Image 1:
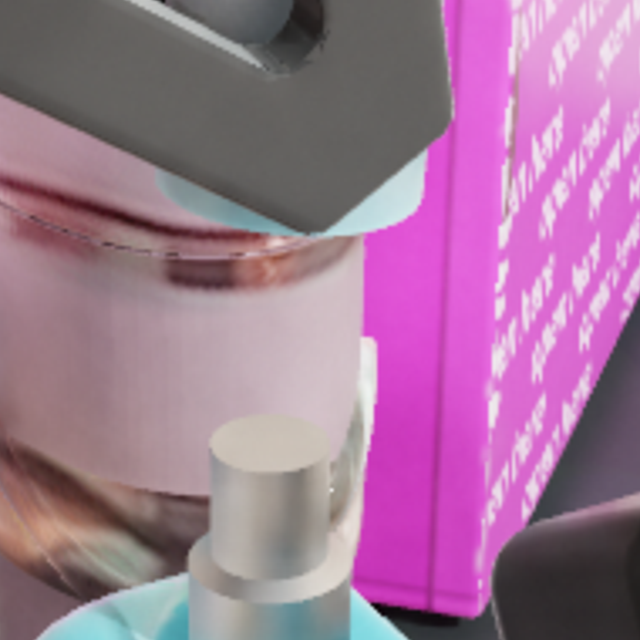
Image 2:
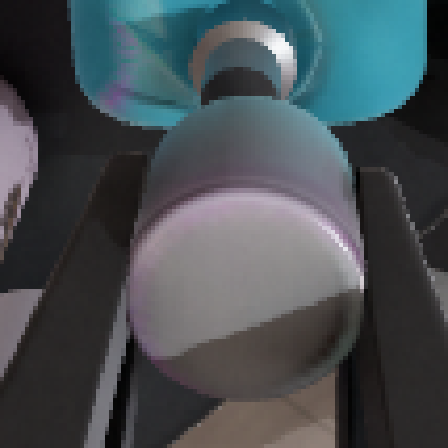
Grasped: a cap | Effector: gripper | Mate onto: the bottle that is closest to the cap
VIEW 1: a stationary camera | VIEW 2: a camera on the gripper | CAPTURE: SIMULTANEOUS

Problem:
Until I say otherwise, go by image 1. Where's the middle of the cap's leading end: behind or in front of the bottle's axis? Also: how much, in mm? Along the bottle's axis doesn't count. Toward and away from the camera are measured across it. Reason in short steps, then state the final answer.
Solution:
Image 1: leading end at (288, 182), bottle at (270, 442)
Image 2: leading end at (250, 192), bottle at (240, 104)
Let g be the gap along the axis, d the offset away from image 1's camera, and s the offset to the right in image 1
s ≈ 1.4 mm
In image 1 it looks 20.5 mm out along the axis: 0.87 g + 0.49 d = 20.5
In image 2 it looks 1.6 mm across the axis (right is positive): -0.92 d + 0.39 s = 1.6
Solving: g = 24.2 mm, d = -1.1 mm
Answer: in front, 1.1 mm
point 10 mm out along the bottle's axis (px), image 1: (270, 335)
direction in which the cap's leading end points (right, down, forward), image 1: [-0.07, 0.87, 0.49]
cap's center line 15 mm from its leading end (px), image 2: (246, 256)
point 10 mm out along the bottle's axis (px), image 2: (237, 139)
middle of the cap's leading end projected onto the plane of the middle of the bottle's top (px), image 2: (253, 99)
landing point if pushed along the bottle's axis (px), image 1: (287, 449)
